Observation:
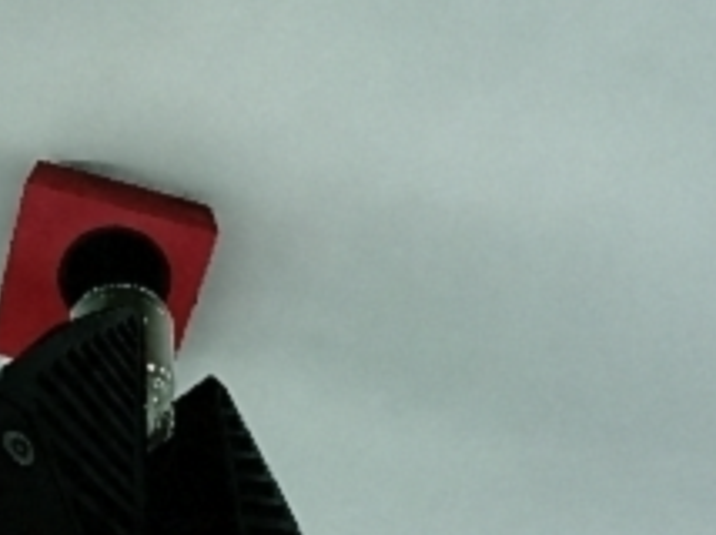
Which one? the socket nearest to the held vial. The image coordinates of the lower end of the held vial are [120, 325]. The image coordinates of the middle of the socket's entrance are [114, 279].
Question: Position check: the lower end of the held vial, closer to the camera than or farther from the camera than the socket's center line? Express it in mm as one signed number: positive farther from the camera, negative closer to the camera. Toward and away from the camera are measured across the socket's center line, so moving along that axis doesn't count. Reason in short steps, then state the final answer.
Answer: Leading end at [120, 325], socket at [114, 279]
Gap along the axis ≈ 17.0 mm
Pushed straight in, it lands at [122, 294]
Its miss has a component of 13.5 px farther from the camera
Scale that way ≈ 4.08 px/mm
Offset = 13.5 / 4.08 = 3.3 mm
Answer: 3.3
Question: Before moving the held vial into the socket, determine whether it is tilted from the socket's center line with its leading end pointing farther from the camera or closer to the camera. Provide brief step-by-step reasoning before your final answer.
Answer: Leading end at [120, 325]
10 mm back along its center line: [119, 357]
If it were straight, that would be at [119, 347]
The difference has a component of 10.6 px farther from the camera
At about 4.53 px/mm, that's 10.6 / 4.53 = 2.3 mm
Its tail end leans asin(2.3 / 10) = 13° that way, so its leading end points closer to the camera
Answer: Closer
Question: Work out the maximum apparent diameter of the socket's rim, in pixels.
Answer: 99
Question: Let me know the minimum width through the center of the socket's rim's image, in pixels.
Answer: 91
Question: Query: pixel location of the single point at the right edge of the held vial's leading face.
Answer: [172, 328]
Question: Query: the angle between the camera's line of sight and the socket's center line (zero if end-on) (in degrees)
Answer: 22
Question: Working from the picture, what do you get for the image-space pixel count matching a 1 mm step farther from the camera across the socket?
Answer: 4.1
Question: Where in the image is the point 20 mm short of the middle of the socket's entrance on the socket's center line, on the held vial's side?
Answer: [111, 316]
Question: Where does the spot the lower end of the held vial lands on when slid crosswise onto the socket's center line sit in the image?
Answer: [111, 310]
